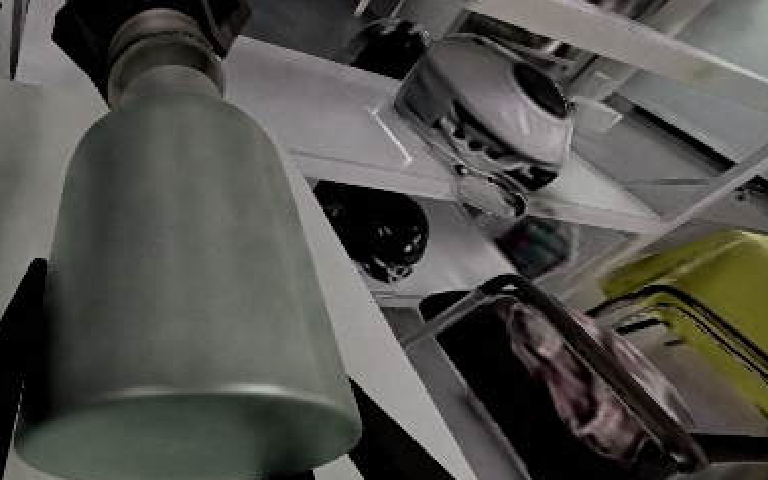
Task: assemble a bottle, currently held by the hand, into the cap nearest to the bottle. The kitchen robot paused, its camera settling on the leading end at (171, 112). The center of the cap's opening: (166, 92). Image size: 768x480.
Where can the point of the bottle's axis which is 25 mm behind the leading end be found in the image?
(173, 152)
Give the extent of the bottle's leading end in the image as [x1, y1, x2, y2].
[119, 65, 222, 152]
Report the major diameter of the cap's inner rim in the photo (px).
109
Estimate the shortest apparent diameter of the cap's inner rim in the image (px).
97
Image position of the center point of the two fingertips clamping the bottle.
(164, 293)
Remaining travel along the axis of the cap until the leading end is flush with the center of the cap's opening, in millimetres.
16 mm
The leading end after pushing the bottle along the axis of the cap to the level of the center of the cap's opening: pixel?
(166, 92)
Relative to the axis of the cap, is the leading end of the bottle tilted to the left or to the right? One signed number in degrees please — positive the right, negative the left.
+6
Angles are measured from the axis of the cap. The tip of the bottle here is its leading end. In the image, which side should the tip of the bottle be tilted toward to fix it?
Left
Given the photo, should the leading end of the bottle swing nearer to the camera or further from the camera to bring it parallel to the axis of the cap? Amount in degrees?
2 deg further
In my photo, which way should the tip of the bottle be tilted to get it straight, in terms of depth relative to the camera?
Away from the camera
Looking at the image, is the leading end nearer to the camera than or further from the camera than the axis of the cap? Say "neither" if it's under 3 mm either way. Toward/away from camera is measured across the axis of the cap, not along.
neither
